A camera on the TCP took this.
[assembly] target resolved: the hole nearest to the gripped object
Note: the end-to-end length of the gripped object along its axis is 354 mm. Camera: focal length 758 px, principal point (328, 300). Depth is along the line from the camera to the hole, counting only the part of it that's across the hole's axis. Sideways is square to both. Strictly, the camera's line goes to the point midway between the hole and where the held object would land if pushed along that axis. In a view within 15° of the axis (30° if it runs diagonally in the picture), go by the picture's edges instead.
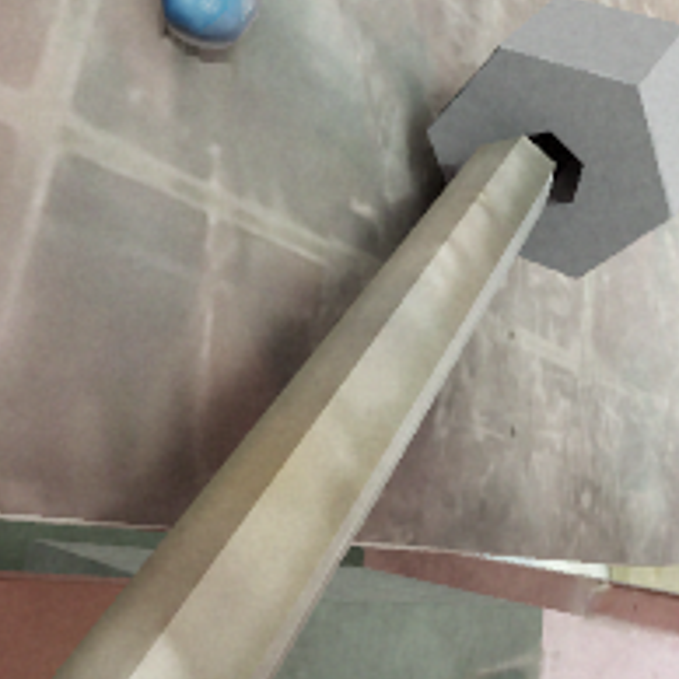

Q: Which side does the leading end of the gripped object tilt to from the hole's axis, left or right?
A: left

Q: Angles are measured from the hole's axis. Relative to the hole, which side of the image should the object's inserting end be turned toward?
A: Right

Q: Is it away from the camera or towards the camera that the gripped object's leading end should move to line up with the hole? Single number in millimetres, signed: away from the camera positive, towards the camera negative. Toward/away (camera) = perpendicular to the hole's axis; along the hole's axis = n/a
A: +1

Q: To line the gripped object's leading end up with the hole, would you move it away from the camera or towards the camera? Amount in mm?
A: away, 1 mm

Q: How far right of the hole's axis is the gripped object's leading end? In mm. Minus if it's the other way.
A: -5

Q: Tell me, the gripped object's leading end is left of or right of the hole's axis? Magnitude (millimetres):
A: left, 5 mm

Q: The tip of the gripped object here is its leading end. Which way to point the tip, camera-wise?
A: Toward the camera.

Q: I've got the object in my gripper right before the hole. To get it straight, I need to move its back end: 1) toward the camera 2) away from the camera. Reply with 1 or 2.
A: 2

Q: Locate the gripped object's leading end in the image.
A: (515, 170)

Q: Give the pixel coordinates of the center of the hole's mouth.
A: (540, 170)

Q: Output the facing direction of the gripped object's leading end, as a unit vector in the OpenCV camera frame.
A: [0.46, -0.54, 0.71]

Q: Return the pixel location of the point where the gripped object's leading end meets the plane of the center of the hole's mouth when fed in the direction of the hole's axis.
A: (527, 157)

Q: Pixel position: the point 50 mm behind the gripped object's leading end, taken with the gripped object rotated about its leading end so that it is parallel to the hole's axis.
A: (420, 278)
